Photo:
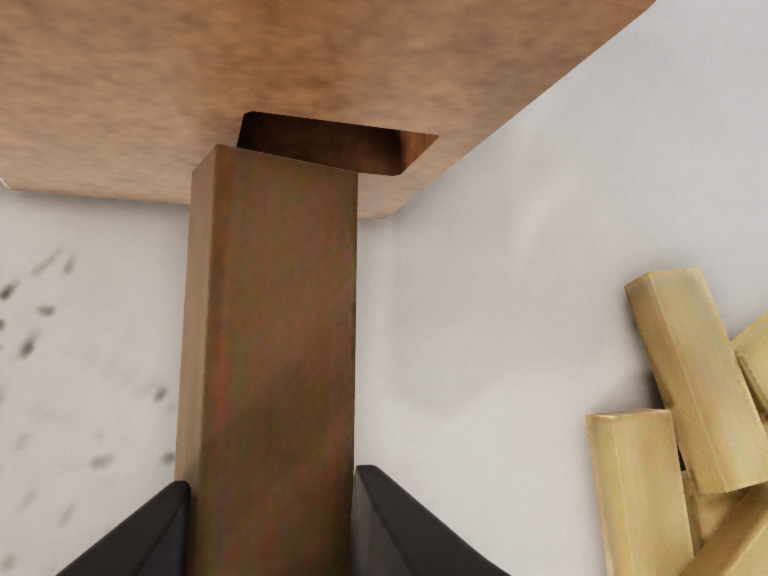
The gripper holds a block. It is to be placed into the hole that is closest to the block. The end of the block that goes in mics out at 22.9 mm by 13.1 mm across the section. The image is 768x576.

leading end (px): (275, 170)
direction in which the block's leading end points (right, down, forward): [-0.01, -0.99, 0.16]
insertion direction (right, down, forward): [-0.01, -0.99, 0.16]
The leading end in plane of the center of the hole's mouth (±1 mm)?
no
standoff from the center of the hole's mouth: 4.0 mm
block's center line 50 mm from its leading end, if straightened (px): (269, 511)
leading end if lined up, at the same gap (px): (332, 172)
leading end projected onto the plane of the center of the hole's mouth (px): (276, 145)
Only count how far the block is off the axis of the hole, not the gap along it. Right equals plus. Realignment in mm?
8.7 mm
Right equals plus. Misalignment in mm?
-8.7 mm
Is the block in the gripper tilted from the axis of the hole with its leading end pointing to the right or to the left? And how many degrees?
0°
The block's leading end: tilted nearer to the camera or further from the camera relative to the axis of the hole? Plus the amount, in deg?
0°
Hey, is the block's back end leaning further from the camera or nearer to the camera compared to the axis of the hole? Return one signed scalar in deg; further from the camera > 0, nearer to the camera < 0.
0
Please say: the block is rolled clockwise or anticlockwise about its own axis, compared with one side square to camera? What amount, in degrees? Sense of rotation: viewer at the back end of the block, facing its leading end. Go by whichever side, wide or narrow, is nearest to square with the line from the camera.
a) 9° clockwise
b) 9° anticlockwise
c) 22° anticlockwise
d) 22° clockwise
d
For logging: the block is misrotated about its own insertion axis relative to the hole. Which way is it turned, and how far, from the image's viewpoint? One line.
clockwise 14 degrees
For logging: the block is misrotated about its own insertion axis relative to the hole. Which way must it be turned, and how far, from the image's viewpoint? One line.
counterclockwise 14 degrees
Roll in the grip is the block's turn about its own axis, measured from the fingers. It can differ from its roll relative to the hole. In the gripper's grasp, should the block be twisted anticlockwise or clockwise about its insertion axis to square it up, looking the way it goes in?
Anticlockwise
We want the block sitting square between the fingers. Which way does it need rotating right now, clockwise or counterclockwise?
It needs rotating counterclockwise, by 23°.
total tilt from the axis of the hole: 0°
